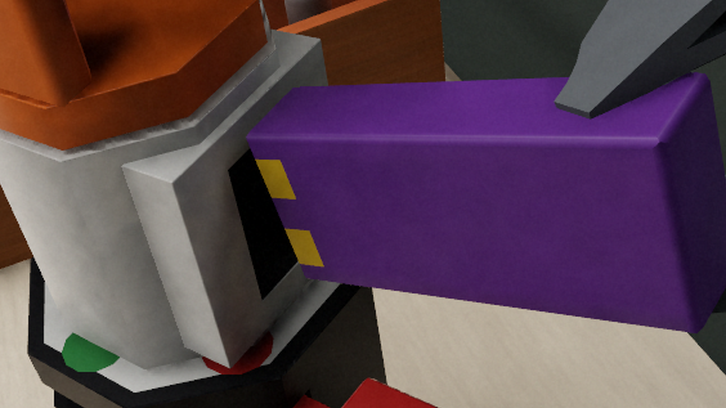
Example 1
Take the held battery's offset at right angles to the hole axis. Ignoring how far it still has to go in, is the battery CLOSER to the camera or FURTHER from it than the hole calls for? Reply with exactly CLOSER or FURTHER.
CLOSER

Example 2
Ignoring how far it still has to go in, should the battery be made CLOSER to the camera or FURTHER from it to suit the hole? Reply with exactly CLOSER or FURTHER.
FURTHER

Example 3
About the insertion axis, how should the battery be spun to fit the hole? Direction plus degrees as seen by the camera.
CCW 1.7°

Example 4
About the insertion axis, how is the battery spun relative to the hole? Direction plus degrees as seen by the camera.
CW 1.7°

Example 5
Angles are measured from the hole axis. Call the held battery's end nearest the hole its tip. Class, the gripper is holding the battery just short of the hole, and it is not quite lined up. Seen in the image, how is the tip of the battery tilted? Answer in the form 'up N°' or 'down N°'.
down 11.1°

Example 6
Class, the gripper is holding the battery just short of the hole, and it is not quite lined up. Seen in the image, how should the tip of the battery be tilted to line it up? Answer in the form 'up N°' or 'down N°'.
up 11.1°

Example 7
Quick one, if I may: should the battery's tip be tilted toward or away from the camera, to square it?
Toward

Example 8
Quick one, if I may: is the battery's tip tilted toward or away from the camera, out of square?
Away

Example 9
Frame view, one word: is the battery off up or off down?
up

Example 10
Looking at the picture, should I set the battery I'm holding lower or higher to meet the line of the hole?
lower

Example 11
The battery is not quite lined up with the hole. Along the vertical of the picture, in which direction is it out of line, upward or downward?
Upward
